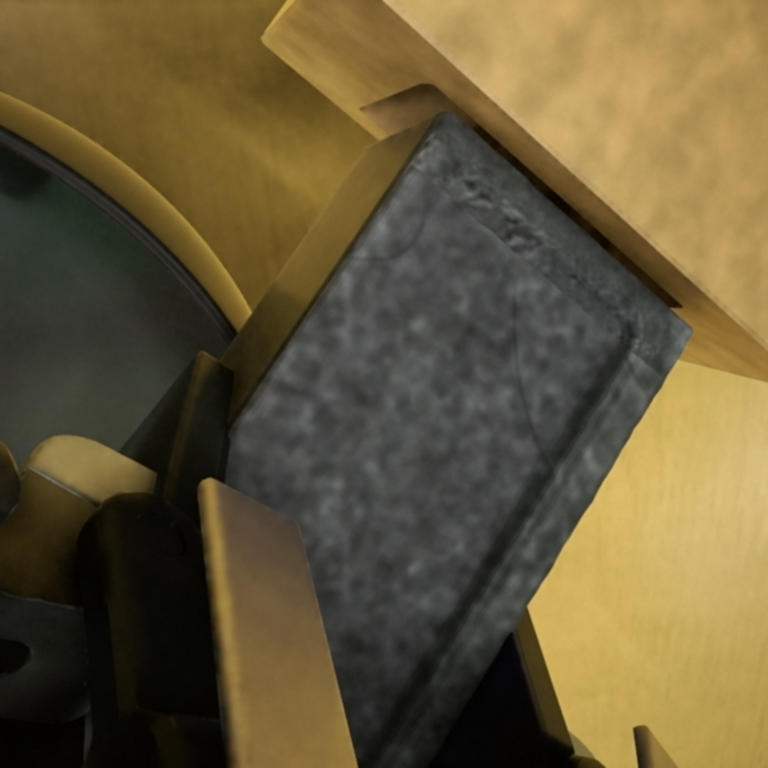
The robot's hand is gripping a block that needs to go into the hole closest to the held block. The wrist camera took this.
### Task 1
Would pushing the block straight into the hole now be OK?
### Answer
Not yet. Tilt the block's back end 5.9 degrees away from the camera, pivoting on its leading end. Shift the block 4.0 mm left and 4.8 mm away from the camera. Then guide it straight in.
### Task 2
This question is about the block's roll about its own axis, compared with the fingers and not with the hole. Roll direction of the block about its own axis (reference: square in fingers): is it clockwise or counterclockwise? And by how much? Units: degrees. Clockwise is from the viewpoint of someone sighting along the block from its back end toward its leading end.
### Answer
0.7 degrees counterclockwise
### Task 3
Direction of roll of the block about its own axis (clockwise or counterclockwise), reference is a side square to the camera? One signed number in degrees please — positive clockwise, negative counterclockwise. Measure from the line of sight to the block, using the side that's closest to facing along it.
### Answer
22.9
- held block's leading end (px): (527, 232)
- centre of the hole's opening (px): (515, 204)
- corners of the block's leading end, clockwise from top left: (366, 143), (451, 102), (702, 329), (580, 323)
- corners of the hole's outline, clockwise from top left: (357, 108), (429, 80), (688, 310), (574, 291)
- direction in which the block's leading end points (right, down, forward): [0.54, -0.83, 0.13]
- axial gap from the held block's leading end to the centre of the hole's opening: 3.8 mm
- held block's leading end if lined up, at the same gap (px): (501, 224)
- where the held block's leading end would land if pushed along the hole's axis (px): (541, 212)
